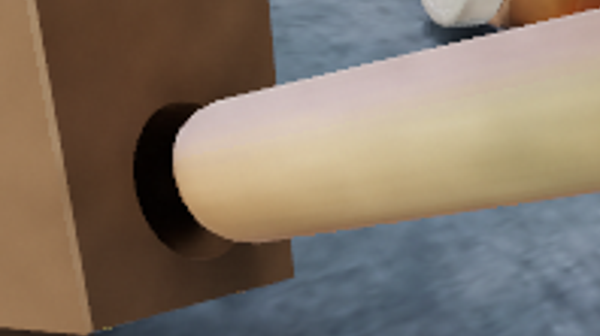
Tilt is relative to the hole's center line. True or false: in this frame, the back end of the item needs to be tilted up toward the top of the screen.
False
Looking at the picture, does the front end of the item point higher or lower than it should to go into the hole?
lower
